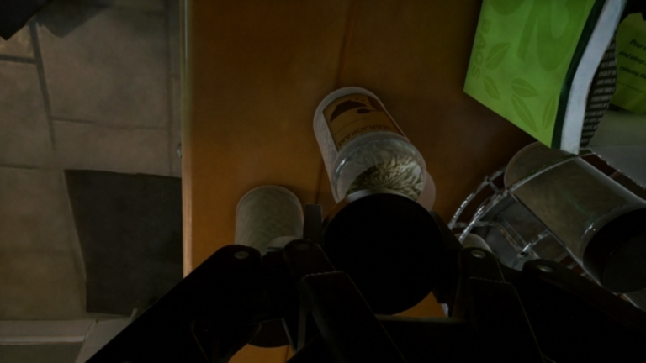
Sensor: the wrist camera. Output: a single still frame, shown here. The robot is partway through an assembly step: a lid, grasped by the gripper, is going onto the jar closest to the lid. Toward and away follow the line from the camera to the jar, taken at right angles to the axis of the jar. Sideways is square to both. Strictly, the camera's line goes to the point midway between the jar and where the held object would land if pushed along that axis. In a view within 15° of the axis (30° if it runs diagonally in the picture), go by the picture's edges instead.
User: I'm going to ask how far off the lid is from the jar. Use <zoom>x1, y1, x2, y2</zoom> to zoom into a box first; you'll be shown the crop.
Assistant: <zoom>250, 130, 470, 350</zoom>
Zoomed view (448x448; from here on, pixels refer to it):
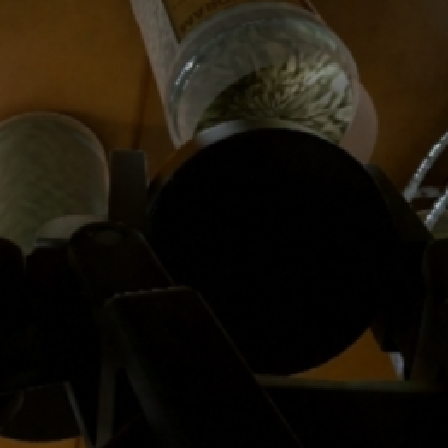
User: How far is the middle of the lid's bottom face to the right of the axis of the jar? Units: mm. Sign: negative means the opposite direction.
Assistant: -12.1
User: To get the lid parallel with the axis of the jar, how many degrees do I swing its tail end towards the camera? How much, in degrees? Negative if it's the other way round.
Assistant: -24
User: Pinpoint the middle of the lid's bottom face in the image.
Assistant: [256, 236]
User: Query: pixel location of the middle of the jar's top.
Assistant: [270, 118]
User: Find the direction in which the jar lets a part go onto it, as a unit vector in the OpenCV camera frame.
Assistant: [-0.14, -0.52, 0.84]
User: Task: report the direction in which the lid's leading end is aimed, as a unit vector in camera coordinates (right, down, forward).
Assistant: [-0.07, -0.13, 0.99]
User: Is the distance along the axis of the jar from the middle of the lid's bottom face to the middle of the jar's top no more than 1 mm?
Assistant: no
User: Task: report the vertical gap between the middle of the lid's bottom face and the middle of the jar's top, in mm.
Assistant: 32.2 mm
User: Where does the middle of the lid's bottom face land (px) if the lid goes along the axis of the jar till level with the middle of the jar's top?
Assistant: [218, 140]
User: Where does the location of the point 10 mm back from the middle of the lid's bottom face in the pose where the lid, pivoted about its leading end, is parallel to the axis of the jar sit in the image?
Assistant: [270, 273]
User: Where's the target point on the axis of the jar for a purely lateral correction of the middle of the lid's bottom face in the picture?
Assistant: [316, 210]
